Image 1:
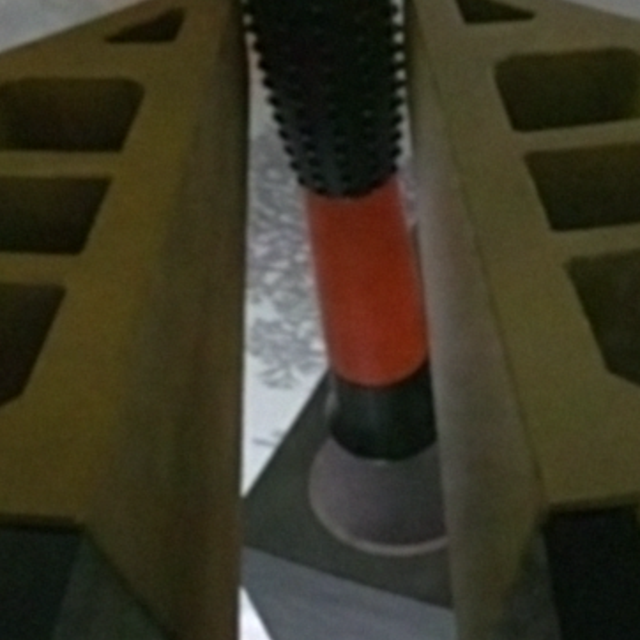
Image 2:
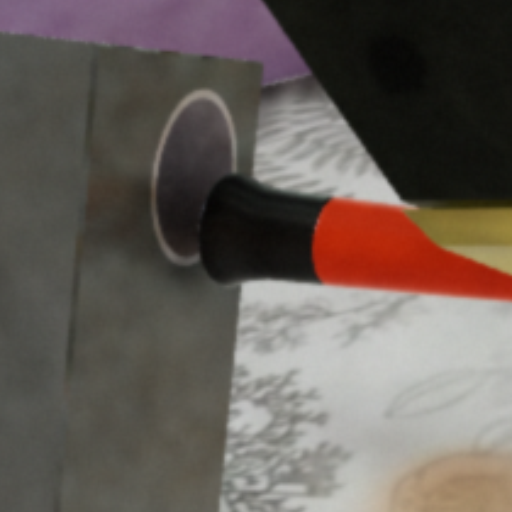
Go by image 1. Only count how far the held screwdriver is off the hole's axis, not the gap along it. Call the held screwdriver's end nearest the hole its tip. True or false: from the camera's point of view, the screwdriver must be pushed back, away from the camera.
False
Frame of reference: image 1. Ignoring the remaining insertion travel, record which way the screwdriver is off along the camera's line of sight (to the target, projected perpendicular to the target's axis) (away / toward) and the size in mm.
Away, 8 mm
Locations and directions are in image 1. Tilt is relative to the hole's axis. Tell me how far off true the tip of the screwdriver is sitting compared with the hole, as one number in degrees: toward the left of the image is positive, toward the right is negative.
2°
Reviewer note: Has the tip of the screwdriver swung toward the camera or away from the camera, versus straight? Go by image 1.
The tip has swung 4° away from the camera.
